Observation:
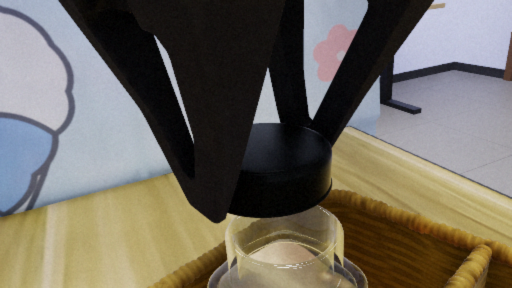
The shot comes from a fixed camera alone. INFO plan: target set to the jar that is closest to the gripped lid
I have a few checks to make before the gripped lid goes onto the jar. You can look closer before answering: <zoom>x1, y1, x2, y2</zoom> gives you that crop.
<zoom>150, 28, 410, 288</zoom>
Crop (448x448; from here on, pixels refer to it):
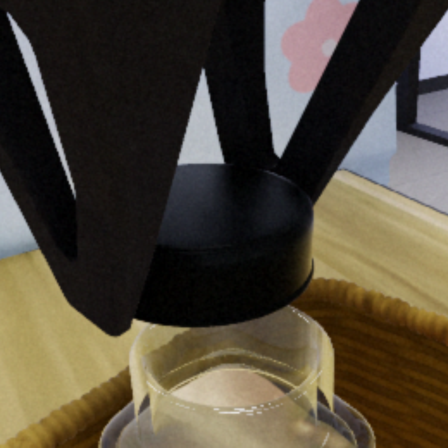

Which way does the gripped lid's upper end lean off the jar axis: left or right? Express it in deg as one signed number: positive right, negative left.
3

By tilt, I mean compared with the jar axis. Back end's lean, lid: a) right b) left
a

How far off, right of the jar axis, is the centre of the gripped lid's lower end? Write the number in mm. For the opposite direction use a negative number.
-5

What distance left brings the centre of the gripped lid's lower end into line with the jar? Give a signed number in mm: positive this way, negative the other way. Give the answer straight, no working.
-5

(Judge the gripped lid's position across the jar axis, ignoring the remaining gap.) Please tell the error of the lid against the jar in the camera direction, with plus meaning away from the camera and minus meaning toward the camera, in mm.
+10 mm

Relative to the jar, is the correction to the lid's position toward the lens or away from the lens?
Toward the lens

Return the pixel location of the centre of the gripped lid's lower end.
[198, 264]

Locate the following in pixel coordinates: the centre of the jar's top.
[229, 344]

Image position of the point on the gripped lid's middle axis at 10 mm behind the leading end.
[197, 216]

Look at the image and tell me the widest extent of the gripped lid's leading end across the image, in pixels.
229

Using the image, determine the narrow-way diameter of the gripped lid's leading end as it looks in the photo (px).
112

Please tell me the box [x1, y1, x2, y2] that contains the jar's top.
[129, 292, 332, 414]

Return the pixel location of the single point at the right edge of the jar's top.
[331, 338]

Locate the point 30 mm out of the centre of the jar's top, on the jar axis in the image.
[220, 195]

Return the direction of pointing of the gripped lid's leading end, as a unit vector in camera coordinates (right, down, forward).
[0.03, 0.92, 0.39]

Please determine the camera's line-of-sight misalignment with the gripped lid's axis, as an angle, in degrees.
61

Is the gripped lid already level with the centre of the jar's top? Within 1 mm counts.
No

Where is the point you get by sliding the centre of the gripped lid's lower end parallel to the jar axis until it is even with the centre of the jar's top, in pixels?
[202, 317]
